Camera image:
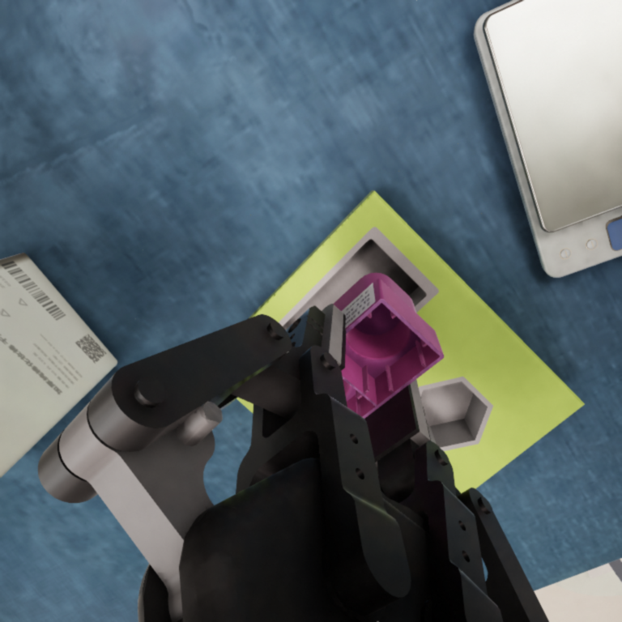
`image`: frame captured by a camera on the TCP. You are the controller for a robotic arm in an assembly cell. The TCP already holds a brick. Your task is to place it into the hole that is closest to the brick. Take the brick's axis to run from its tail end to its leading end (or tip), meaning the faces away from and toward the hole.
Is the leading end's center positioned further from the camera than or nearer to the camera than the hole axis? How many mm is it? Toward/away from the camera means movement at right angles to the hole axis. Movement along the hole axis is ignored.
Further, 0.4 mm

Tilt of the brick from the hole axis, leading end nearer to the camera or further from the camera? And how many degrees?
Nearer, 11°

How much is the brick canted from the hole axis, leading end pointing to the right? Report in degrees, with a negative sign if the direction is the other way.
0

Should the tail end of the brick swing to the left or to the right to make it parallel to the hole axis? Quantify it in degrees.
0°
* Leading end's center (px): (347, 332)
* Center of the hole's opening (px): (346, 317)
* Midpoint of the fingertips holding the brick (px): (354, 364)
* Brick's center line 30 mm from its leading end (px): (348, 370)
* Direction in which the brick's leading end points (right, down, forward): [0.07, -0.43, 0.90]
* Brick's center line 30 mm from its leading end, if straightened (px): (347, 356)
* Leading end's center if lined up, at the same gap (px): (346, 331)
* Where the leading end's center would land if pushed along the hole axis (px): (347, 318)
